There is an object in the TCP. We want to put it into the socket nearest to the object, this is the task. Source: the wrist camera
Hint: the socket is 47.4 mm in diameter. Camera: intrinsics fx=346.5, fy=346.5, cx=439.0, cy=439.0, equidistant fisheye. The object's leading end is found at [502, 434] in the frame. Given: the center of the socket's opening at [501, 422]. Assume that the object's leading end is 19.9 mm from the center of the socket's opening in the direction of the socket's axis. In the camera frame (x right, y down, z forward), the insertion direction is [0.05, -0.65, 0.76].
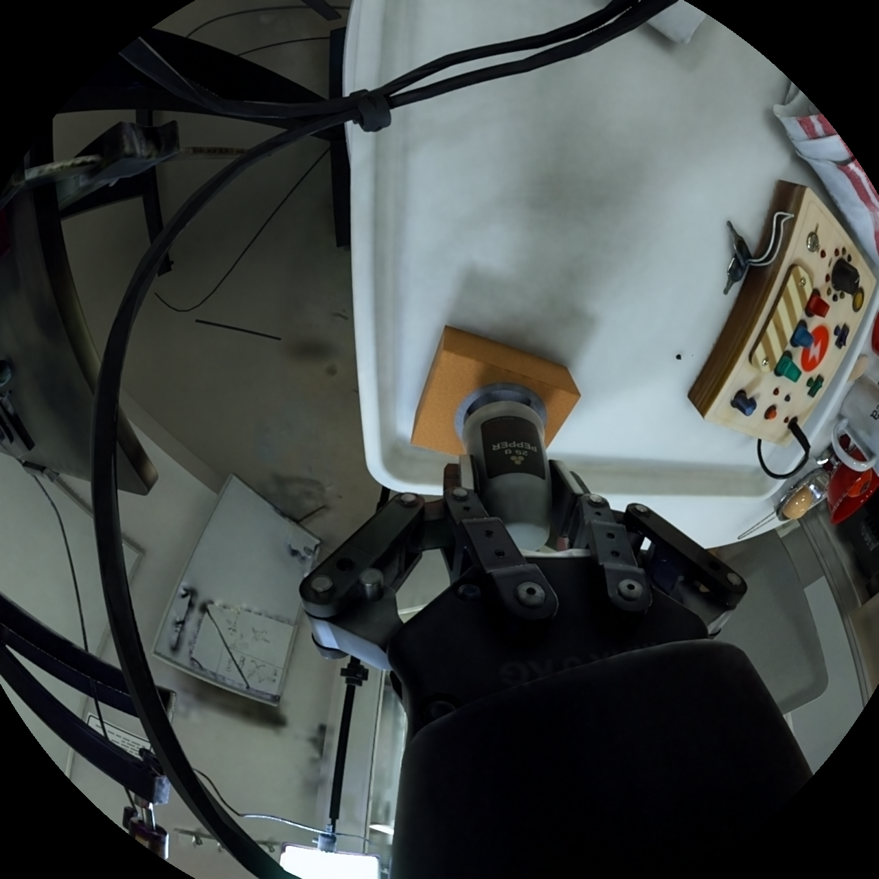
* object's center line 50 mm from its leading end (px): [512, 504]
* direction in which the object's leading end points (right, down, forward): [0.05, -0.65, 0.76]
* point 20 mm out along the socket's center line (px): [504, 443]
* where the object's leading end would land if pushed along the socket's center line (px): [499, 413]
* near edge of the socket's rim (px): [496, 390]
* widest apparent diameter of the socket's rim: 75 px
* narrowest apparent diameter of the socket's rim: 60 px
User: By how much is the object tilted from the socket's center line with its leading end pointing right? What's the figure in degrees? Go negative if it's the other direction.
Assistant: 0.1
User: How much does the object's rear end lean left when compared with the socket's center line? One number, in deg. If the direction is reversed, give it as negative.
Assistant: 0.1
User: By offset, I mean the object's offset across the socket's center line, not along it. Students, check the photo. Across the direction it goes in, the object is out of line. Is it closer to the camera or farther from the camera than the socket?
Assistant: Closer
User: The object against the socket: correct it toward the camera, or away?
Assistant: away
